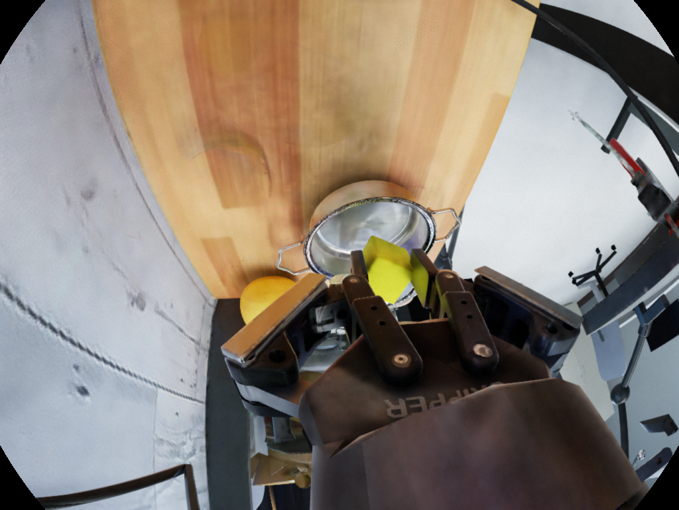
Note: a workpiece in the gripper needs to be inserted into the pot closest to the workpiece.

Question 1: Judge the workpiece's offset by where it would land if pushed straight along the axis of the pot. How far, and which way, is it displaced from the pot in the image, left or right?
4 mm right

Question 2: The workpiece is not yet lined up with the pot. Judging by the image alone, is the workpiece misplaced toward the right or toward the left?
Toward the right

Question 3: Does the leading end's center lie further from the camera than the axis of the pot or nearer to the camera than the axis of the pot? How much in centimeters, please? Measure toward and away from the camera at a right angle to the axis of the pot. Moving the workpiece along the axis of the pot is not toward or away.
Nearer, 0.1 cm

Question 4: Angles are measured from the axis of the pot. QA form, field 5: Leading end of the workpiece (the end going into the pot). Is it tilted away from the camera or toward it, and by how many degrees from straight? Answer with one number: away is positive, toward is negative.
24°

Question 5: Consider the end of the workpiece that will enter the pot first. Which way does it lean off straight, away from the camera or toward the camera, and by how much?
Away from the camera, 24°
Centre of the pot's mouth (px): [372, 249]
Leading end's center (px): [380, 258]
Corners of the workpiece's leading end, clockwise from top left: [371, 233], [407, 249], [387, 280], [352, 267]
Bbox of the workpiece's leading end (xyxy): [352, 233, 407, 280]
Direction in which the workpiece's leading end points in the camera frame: [0.00, -0.51, 0.86]
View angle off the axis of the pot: 54°
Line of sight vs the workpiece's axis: 32°
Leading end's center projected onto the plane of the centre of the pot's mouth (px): [377, 247]
